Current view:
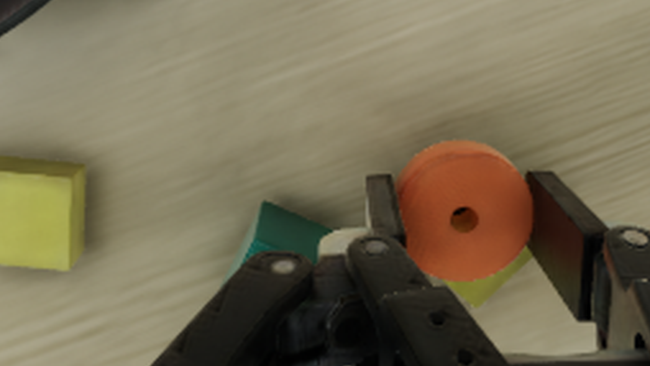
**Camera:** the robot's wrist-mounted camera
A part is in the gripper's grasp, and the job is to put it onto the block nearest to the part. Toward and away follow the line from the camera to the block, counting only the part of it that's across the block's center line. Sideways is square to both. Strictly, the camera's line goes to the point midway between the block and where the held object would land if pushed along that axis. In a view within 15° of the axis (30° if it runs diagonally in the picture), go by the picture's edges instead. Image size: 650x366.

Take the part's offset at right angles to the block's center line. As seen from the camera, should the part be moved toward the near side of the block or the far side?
far

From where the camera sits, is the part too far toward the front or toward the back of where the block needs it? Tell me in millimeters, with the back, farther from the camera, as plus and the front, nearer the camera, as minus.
-16.8 mm

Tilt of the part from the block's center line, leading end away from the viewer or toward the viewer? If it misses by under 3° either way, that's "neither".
neither
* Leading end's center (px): [456, 202]
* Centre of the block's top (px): [478, 244]
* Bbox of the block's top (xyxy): [402, 172, 555, 312]
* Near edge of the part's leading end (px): [429, 145]
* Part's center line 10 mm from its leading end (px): [465, 218]
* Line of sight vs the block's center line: 32°
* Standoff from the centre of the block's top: 3.6 mm
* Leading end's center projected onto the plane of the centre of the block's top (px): [453, 196]
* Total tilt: 1°
